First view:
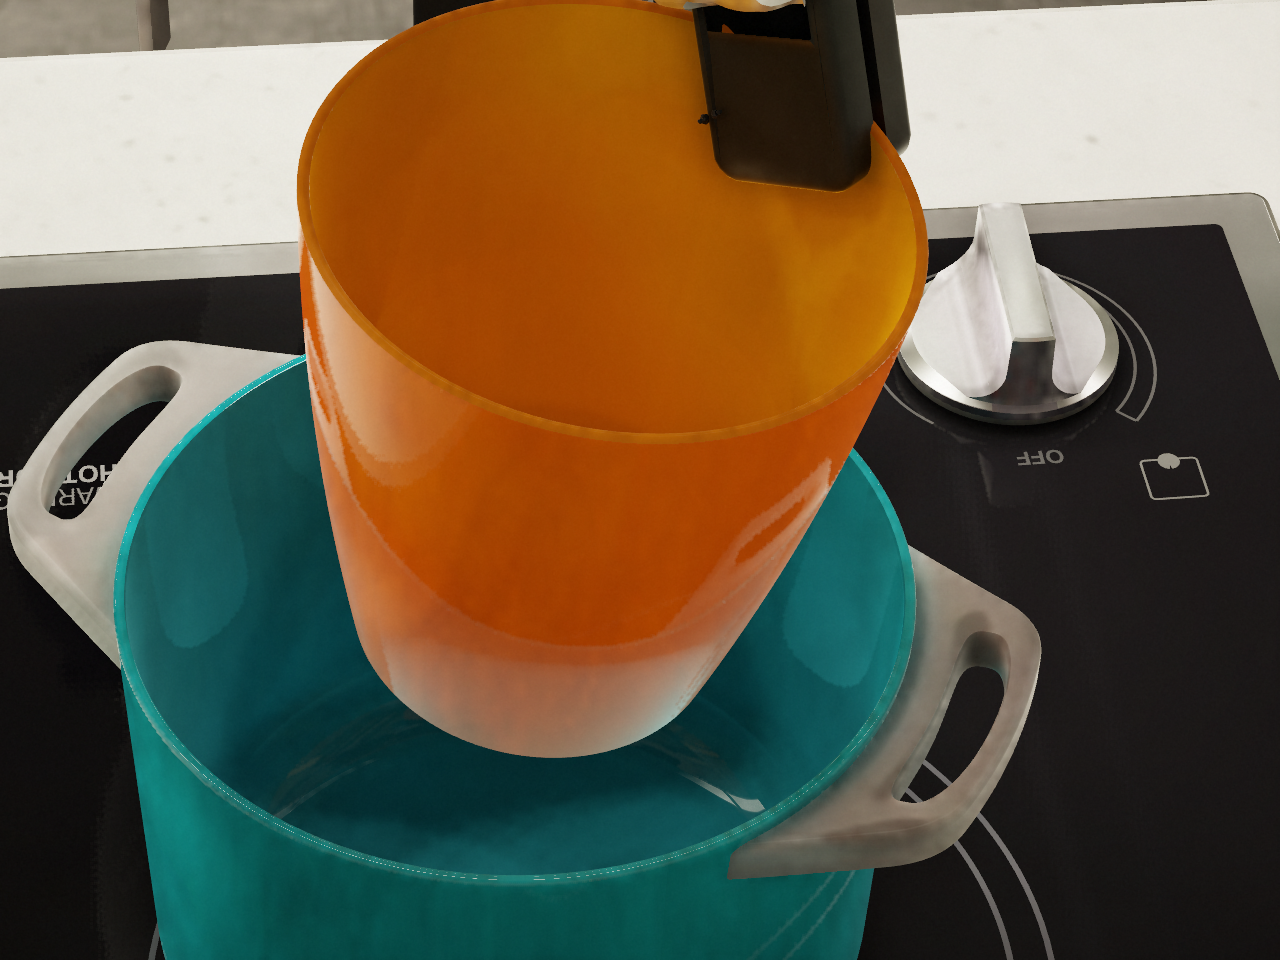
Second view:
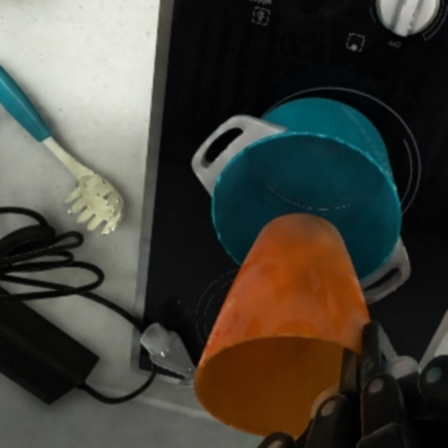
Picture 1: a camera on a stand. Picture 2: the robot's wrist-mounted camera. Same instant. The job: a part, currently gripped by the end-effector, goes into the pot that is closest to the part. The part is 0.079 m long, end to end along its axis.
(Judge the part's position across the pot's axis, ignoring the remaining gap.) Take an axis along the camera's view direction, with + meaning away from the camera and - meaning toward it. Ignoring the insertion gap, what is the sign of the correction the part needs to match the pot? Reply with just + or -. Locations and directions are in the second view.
-

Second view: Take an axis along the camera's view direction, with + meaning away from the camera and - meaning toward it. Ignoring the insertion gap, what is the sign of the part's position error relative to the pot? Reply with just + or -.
+

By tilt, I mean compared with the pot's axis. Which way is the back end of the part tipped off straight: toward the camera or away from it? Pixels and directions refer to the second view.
The back end is tipped away from the camera.

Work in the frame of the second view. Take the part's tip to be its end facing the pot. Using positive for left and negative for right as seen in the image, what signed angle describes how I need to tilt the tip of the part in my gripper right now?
-5.4°

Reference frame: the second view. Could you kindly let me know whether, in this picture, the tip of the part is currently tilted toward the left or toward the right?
The tip is tilted toward the left.

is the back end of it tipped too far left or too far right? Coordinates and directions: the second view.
right
